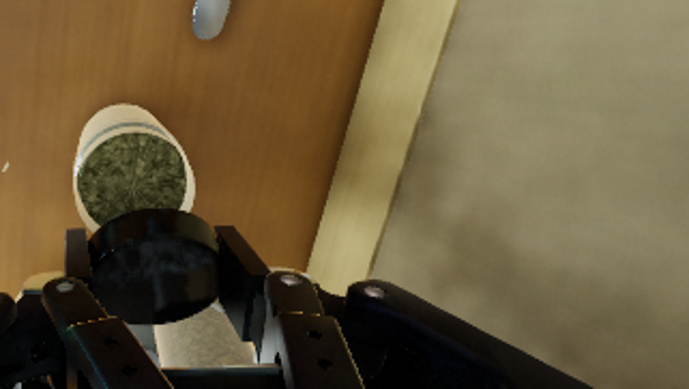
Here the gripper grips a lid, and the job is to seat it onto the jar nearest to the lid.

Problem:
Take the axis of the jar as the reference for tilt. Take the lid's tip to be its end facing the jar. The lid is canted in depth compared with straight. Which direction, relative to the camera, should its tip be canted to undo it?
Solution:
Away from the camera
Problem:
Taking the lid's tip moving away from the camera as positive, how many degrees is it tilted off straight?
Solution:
-27°
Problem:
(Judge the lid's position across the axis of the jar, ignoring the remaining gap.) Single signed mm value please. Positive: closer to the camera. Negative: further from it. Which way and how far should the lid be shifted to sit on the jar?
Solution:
22
